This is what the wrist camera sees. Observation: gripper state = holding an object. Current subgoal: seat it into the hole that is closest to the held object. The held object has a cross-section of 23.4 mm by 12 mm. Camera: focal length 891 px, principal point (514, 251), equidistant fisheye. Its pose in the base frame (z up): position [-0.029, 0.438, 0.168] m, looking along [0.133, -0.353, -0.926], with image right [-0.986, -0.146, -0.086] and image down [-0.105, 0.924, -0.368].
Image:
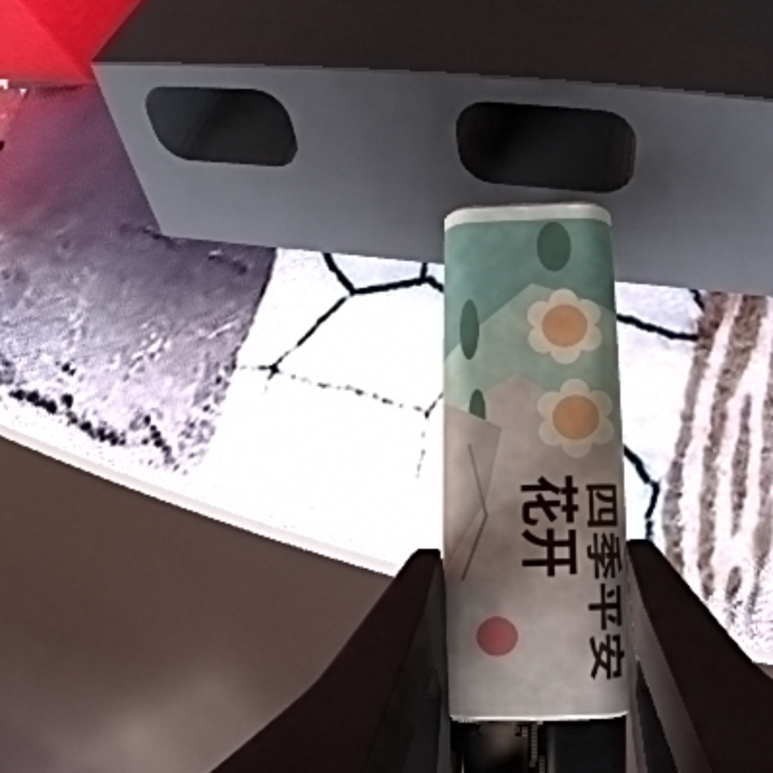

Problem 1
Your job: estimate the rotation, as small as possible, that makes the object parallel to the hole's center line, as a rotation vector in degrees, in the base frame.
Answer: [21, 3, -9]
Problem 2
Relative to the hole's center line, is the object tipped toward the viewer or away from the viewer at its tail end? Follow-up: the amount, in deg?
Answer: 19.3 degrees away
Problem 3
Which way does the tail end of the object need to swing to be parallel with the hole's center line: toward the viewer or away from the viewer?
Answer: Toward
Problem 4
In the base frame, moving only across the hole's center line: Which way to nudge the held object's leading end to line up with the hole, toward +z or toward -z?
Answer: -z
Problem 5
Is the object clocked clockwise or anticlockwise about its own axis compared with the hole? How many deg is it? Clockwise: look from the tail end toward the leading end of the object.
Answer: 0.7 degrees clockwise
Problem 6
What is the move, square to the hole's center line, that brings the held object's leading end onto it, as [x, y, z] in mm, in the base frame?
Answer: [0.1, 0.9, -2.5]
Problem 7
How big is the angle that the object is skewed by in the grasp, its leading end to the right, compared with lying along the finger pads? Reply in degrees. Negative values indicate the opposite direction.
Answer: +1.3
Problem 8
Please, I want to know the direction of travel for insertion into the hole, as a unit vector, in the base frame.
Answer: [0.00, -0.94, -0.35]
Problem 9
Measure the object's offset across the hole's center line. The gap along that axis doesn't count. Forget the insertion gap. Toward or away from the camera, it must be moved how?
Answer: Away from the camera
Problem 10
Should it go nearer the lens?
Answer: No
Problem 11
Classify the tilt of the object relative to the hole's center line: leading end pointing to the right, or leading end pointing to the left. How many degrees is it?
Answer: 12.7 degrees left
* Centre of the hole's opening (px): (545, 148)
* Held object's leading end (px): (527, 219)
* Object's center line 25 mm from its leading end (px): (531, 391)
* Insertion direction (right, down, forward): [0.17, -0.73, 0.66]
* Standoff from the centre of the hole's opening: 1.8 cm
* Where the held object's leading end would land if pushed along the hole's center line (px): (545, 135)
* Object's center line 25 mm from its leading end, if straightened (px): (496, 362)
